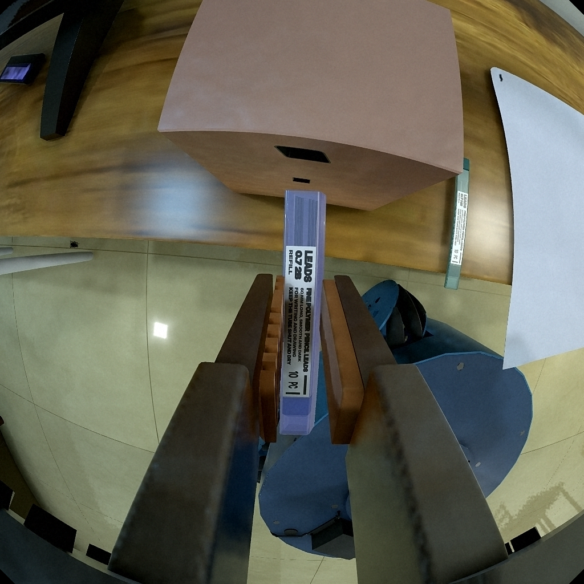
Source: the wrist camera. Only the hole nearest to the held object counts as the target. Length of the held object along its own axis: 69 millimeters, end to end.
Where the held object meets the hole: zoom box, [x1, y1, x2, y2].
[170, 80, 420, 330]
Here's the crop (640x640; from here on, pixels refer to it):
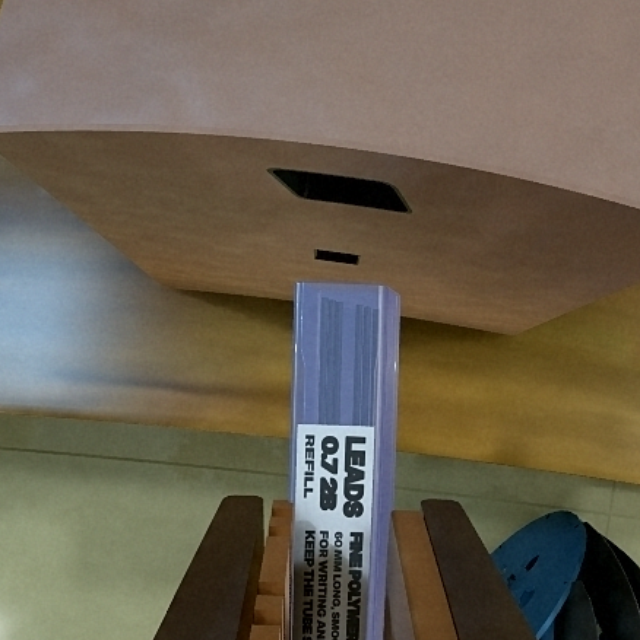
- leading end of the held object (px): (349, 287)
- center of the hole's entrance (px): (343, 190)
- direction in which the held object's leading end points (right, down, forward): [0.03, -0.99, -0.16]
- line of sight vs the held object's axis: 78°
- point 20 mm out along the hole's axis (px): (315, 387)
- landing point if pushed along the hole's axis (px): (361, 199)
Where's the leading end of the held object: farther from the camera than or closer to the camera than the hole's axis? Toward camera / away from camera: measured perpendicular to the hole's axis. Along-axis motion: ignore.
farther
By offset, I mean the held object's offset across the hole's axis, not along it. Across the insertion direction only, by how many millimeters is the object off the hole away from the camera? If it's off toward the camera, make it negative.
+2 mm
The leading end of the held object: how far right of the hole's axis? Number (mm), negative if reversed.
2
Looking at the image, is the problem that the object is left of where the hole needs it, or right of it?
It's right of it.
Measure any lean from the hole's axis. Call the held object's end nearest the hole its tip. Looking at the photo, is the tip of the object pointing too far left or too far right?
It's pointing too far left.
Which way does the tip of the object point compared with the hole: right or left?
Left
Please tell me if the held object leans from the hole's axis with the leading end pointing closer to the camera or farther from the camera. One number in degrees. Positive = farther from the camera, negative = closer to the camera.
1
